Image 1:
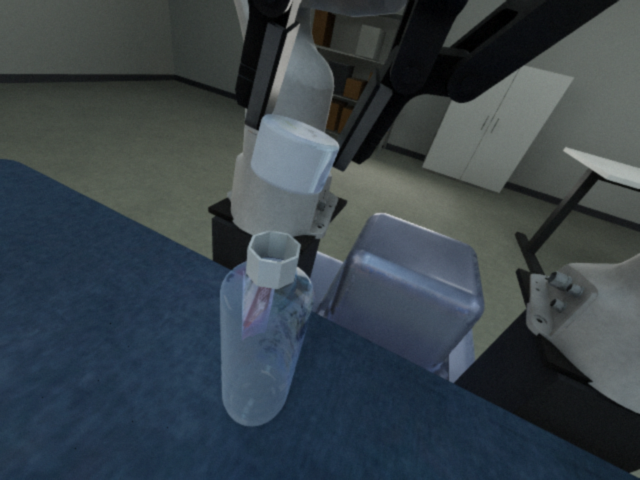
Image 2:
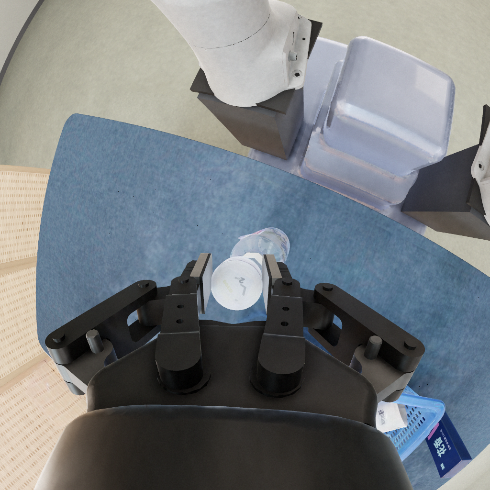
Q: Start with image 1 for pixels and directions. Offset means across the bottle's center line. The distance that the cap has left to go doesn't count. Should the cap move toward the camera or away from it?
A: toward

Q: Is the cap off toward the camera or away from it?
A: away

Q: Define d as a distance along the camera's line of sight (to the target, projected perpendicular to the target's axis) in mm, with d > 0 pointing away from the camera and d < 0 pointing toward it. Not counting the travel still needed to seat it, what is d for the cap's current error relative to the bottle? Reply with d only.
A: 2.6

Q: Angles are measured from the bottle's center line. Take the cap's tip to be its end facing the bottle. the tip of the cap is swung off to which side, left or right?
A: left

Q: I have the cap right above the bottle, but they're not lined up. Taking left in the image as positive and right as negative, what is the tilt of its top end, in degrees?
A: -9°

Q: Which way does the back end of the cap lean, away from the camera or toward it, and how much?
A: Away from the camera, 3 degrees.

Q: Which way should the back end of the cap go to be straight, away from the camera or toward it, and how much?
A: Toward the camera, 3 degrees.

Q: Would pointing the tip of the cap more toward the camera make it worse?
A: Yes

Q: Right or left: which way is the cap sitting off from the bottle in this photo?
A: right

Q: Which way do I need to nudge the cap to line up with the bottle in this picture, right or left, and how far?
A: Left, 1.1 mm

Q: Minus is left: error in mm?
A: 1.1 mm
